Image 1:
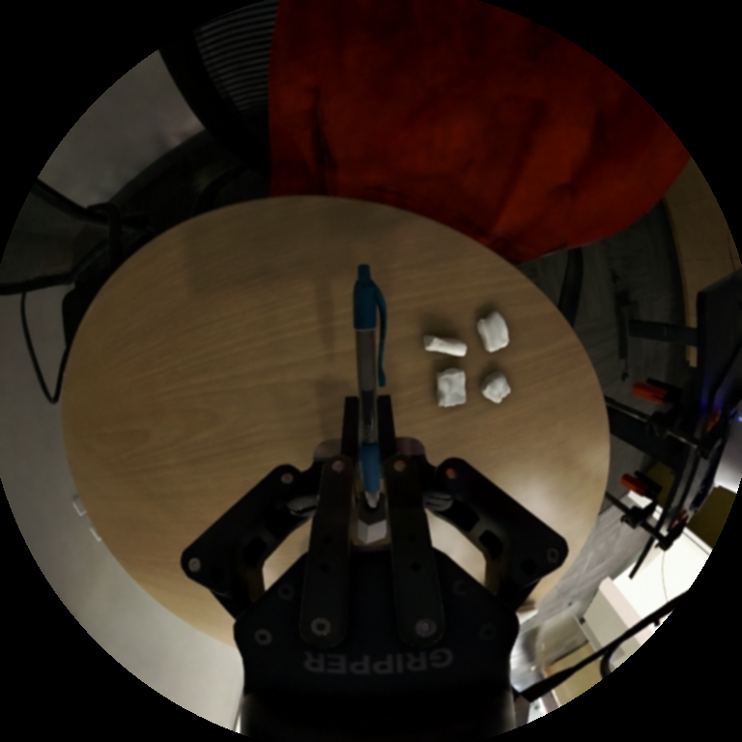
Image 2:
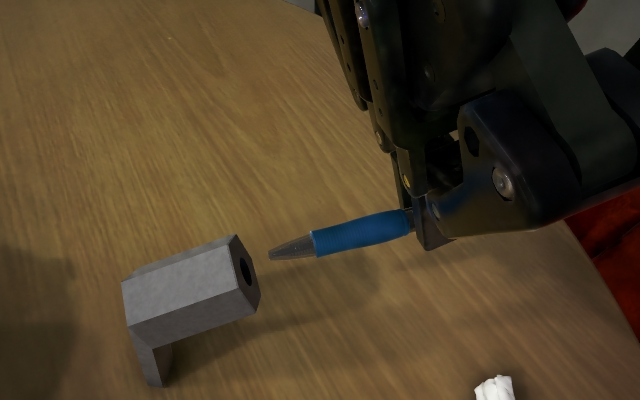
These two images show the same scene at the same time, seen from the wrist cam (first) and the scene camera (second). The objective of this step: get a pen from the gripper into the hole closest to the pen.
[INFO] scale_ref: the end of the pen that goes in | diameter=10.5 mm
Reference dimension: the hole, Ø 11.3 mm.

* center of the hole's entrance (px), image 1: (371, 505)
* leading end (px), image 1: (373, 505)
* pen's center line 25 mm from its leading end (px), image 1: (372, 478)
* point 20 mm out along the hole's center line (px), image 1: (373, 492)
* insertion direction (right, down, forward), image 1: [-0.05, 0.82, 0.57]
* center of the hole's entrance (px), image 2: (245, 271)
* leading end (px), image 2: (268, 255)
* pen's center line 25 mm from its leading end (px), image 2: (334, 239)
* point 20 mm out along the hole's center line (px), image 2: (296, 253)
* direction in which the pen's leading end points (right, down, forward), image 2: [-0.96, 0.22, -0.19]
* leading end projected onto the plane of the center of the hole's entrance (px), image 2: (240, 265)
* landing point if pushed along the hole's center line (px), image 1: (372, 512)
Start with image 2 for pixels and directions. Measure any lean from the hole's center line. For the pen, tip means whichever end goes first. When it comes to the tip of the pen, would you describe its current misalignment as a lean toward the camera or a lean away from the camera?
Toward
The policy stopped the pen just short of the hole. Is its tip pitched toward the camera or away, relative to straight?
Its tip is pitched toward the camera.
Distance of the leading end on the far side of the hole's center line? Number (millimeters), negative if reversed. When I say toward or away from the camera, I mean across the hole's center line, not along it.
-4
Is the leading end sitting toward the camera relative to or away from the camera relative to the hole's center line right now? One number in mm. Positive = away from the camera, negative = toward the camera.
-4
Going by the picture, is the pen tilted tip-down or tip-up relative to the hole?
tip-up
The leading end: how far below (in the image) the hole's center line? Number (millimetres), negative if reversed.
-3
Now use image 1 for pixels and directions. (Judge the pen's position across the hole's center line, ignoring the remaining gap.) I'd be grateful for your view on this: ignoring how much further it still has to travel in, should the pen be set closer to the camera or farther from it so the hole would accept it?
farther
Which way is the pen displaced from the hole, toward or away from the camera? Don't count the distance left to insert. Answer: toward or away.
toward
